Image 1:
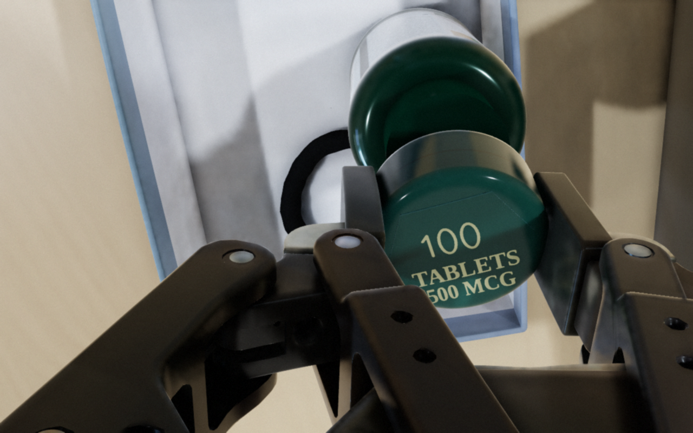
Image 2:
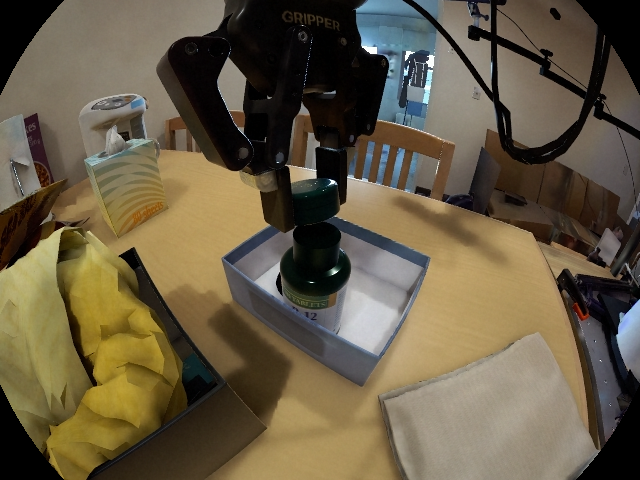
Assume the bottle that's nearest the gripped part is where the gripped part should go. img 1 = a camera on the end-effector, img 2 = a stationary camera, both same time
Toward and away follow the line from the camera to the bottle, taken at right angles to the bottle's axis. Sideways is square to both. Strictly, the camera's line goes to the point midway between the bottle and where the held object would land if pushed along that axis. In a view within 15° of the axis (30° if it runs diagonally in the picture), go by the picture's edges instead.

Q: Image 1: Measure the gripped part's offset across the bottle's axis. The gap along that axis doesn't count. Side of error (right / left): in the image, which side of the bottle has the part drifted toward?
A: Left
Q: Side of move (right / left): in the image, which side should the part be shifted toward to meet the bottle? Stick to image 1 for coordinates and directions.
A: Right
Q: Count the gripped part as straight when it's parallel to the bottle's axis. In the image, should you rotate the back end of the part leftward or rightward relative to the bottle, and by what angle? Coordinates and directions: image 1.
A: Rightward, 5°
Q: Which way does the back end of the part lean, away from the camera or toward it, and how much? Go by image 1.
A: Away from the camera, 14 degrees.
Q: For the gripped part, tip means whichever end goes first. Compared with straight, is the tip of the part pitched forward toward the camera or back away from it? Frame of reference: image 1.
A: The tip is pitched forward toward the camera.
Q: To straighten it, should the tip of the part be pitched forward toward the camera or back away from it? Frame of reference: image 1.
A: The tip should be pitched back away from the camera.
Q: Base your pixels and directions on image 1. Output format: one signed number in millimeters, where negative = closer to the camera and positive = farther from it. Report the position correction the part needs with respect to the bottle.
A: -7.1
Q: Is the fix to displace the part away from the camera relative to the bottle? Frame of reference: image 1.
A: No
